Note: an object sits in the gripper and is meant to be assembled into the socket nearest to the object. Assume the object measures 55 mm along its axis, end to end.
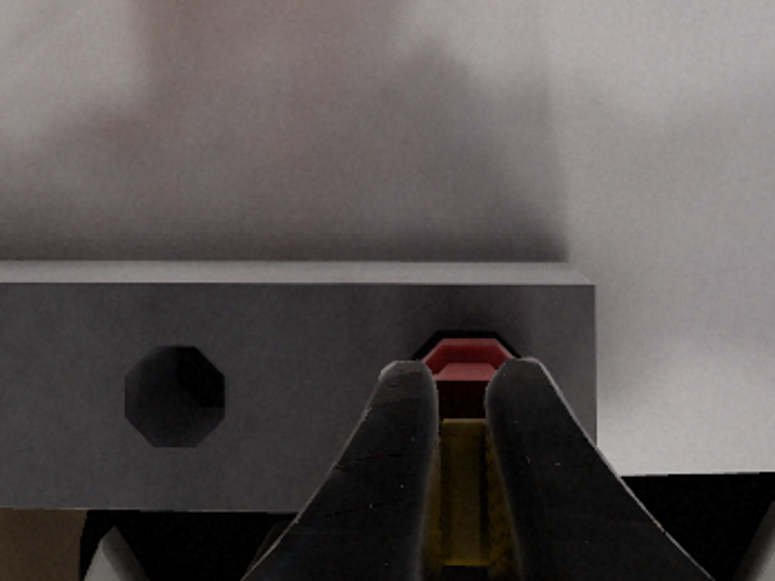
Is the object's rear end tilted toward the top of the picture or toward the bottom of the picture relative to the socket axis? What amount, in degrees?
1° up

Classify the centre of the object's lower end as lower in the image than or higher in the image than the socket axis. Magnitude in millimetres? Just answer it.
1 mm higher
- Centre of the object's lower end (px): [470, 400]
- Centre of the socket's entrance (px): [466, 399]
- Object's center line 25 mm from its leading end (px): [468, 435]
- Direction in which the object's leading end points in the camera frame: [0.07, 0.04, 1.00]
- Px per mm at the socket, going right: 6.5
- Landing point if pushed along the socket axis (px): [470, 396]
